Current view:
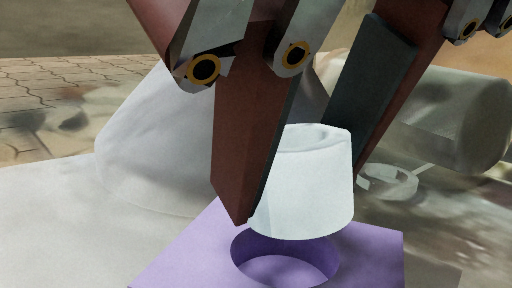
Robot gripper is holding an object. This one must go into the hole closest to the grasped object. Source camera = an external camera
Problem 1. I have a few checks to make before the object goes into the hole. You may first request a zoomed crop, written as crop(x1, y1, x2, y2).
crop(160, 38, 410, 288)
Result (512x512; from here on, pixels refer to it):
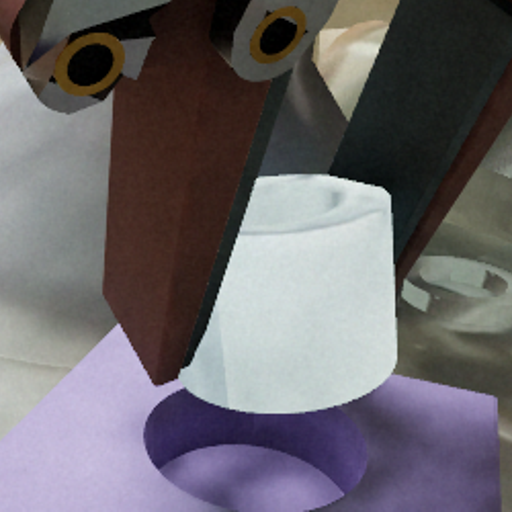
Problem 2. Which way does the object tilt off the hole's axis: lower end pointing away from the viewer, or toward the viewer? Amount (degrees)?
Toward, 1.4 degrees
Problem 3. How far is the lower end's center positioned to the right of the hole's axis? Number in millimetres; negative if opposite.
3.7
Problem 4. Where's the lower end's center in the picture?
(284, 355)
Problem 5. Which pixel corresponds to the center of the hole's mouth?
(254, 436)
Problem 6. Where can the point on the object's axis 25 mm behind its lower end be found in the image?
(272, 217)
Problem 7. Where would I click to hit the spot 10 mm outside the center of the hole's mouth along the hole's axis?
(259, 389)
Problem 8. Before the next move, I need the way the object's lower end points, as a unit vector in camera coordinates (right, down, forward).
[0.11, 0.95, 0.28]
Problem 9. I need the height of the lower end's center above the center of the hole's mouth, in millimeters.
17.7 mm
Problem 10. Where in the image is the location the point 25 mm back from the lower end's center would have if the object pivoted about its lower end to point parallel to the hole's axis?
(298, 219)
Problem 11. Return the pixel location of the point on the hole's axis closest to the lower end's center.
(263, 351)
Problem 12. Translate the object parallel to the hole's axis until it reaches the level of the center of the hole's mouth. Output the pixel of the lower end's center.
(274, 441)
